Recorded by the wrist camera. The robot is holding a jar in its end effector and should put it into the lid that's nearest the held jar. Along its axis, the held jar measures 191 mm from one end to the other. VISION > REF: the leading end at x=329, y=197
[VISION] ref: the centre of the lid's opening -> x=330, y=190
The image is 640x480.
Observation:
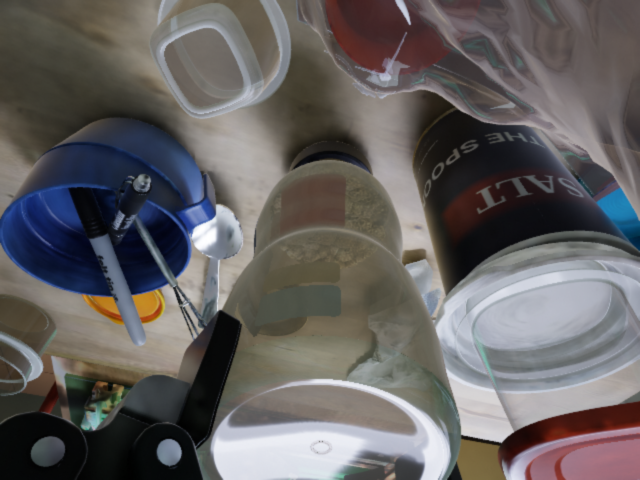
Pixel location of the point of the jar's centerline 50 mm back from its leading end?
x=329, y=230
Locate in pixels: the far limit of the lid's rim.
x=329, y=223
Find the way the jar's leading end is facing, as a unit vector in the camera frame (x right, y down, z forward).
[0.03, -0.49, 0.87]
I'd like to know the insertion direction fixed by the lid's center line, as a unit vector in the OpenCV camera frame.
[0.03, -0.64, 0.77]
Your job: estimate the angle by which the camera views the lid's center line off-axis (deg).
33°
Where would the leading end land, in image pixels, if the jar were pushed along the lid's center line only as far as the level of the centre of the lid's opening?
x=330, y=187
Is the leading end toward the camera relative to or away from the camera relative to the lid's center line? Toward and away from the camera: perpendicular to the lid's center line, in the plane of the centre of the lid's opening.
Toward
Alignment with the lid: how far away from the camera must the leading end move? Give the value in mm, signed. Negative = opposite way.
2.7
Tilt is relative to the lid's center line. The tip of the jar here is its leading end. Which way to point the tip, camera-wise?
Toward the camera.
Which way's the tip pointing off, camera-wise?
Away from the camera.
